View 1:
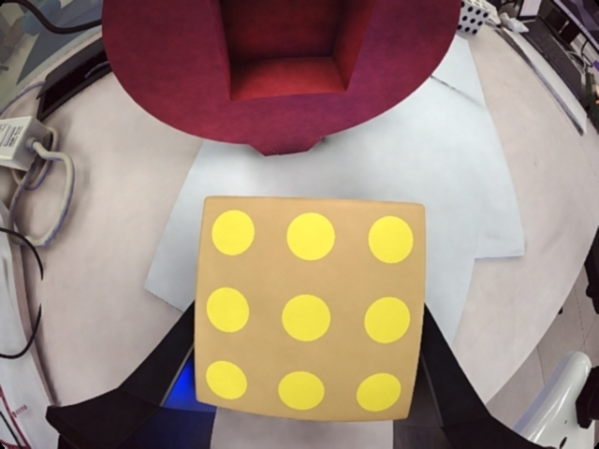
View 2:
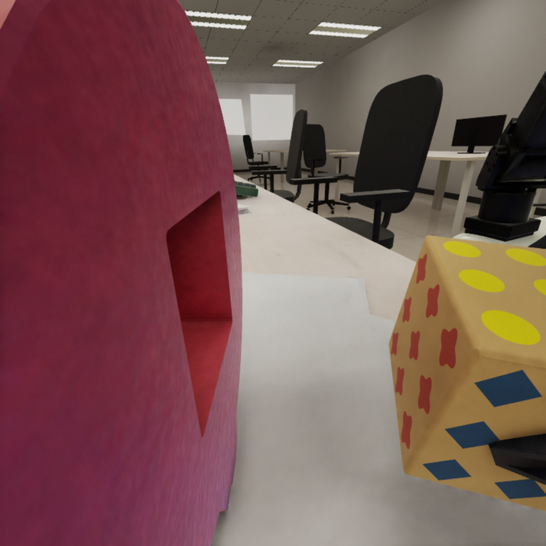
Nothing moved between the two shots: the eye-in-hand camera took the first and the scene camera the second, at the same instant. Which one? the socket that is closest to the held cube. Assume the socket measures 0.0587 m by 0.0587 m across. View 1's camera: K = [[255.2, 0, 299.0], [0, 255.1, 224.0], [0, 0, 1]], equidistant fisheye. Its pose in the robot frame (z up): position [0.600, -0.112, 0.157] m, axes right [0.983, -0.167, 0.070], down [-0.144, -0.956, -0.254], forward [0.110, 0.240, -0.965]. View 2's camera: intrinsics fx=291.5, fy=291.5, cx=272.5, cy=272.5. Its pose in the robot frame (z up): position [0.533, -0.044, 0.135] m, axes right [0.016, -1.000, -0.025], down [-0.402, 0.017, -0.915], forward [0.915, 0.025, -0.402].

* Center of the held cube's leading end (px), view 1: (315, 219)
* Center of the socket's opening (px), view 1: (293, 48)
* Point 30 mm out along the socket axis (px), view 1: (306, 98)
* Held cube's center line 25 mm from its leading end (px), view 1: (311, 291)
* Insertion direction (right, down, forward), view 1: [-0.17, -0.96, 0.24]
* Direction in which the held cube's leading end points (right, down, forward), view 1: [0.06, -0.98, 0.17]
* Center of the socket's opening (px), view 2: (212, 295)
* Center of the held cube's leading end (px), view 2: (414, 345)
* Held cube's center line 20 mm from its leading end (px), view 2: (478, 357)
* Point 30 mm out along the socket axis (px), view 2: (304, 293)
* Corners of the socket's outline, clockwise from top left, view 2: (164, 232), (220, 189), (232, 321), (202, 440)
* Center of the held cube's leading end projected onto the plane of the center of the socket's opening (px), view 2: (217, 347)
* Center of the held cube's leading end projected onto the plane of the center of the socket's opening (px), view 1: (287, 81)

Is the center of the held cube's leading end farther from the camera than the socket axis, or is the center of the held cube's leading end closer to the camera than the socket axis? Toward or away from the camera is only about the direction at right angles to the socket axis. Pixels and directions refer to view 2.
Farther

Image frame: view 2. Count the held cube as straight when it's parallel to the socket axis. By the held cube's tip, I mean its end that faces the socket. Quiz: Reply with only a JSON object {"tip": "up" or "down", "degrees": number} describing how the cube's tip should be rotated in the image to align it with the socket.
{"tip": "down", "degrees": 11}

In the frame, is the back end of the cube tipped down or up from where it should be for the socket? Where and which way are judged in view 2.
down

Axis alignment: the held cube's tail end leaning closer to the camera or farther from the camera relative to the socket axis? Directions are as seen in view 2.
Closer

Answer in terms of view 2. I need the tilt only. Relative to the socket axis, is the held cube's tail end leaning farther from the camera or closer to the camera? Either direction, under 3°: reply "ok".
Closer

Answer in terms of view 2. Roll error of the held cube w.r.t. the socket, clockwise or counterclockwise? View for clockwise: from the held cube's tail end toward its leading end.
Counterclockwise

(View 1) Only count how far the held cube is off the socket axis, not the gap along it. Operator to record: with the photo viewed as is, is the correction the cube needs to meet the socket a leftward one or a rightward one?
Rightward

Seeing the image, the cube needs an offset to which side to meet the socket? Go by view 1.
The right

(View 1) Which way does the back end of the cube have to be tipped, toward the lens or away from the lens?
Toward the lens

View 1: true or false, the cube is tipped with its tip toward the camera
true
